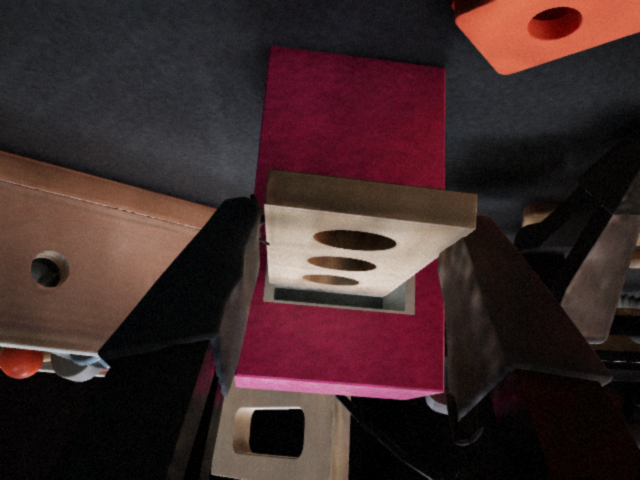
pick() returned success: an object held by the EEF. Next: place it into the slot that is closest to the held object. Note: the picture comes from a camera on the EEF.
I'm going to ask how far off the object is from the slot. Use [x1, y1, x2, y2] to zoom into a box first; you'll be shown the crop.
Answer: [200, 100, 510, 410]
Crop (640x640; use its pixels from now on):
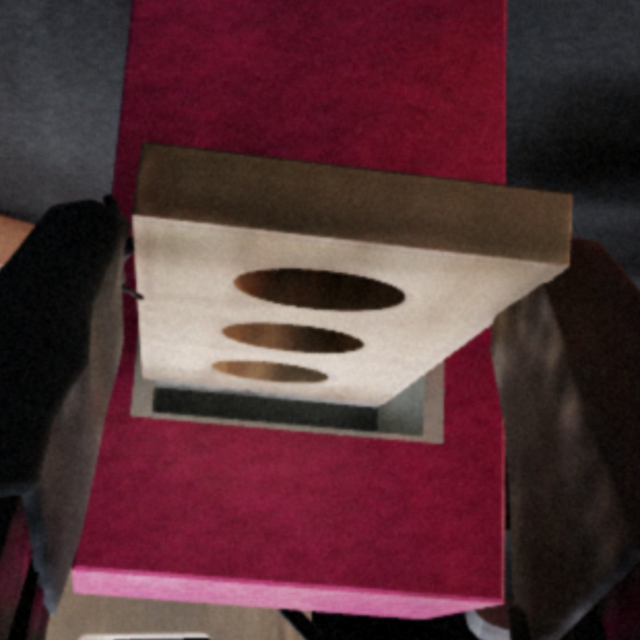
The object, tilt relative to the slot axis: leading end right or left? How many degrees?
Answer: right, 3°
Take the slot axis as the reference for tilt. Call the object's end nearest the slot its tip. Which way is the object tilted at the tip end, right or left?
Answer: Right
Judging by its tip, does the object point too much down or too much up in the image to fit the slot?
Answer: up
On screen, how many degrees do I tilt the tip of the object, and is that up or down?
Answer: 5°, down
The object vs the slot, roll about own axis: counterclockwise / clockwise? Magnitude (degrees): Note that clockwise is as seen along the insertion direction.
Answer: clockwise, 2°
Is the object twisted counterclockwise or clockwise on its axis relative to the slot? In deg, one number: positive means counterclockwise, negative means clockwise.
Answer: -2
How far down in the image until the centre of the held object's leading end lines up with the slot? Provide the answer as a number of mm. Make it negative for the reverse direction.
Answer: 1
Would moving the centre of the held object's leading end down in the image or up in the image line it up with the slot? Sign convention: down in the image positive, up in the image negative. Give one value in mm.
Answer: 1
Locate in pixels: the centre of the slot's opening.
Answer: [291, 387]
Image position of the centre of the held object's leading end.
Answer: [265, 370]
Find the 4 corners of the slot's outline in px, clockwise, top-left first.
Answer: [158, 337], [424, 363], [423, 436], [151, 412]
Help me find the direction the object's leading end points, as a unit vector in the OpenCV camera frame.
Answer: [-0.07, 0.22, 0.97]
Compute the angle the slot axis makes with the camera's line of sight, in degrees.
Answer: 16°
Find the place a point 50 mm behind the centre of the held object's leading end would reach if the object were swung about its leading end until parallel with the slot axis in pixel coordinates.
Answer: [348, 224]
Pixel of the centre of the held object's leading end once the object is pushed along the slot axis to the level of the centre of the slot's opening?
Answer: [262, 374]
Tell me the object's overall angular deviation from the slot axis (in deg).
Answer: 5°
